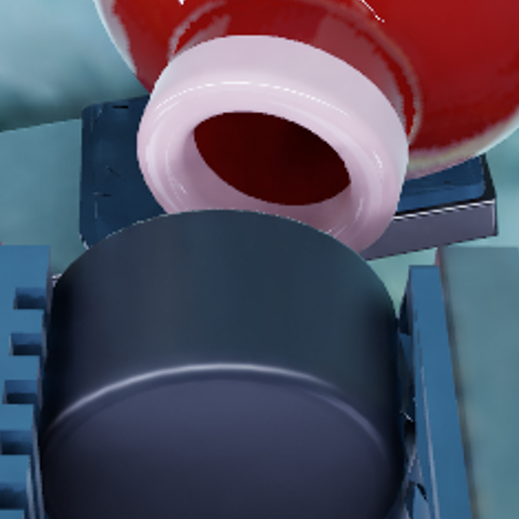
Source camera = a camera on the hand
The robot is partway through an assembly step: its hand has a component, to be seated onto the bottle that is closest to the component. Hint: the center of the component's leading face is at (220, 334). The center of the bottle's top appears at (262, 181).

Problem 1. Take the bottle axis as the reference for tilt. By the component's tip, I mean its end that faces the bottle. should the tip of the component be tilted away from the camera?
no
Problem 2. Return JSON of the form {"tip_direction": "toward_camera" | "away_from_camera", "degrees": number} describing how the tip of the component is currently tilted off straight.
{"tip_direction": "away_from_camera", "degrees": 7}
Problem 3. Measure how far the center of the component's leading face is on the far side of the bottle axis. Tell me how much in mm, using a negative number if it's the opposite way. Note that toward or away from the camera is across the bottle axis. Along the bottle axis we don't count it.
-1.9
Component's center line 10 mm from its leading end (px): (219, 442)
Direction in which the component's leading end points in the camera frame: [-0.04, -0.68, 0.73]
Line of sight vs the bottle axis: 49 deg
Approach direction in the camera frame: [0.21, -0.71, 0.67]
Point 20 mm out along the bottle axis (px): (198, 378)
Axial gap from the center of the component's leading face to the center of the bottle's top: 17.0 mm
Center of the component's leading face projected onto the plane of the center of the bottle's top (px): (273, 169)
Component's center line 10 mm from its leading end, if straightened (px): (184, 446)
